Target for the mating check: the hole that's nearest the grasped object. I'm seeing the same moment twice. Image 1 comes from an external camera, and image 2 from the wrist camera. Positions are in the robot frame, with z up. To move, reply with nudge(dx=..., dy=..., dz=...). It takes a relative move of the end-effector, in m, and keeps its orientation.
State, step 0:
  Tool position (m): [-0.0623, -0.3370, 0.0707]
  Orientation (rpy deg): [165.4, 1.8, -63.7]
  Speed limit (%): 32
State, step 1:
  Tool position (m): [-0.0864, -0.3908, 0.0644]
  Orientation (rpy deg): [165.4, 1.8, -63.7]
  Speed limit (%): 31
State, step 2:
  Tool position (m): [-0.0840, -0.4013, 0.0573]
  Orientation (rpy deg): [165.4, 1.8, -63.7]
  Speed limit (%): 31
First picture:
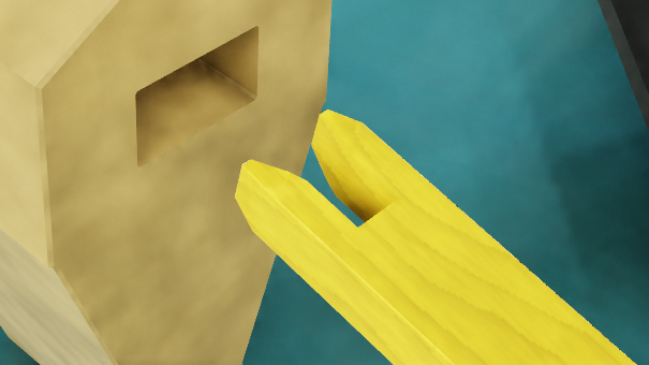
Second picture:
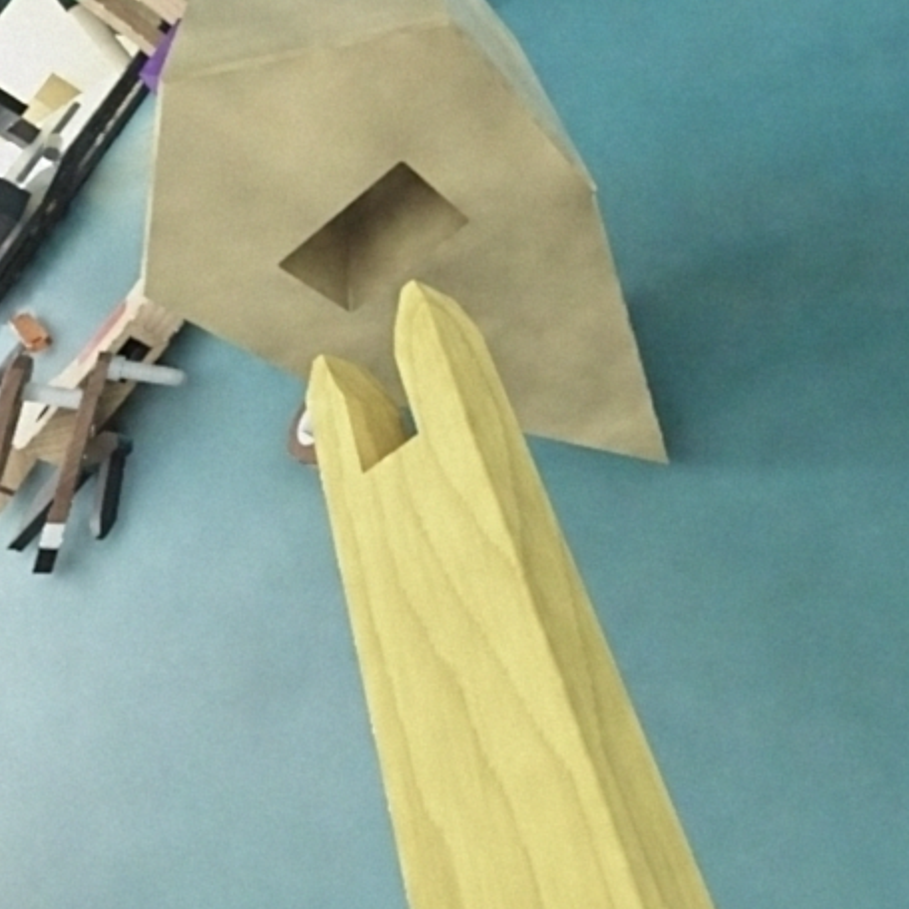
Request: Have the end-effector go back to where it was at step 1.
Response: nudge(dx=-0.0024, dy=0.0105, dz=0.0071)
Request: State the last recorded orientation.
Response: [165.4, 1.8, -63.7]
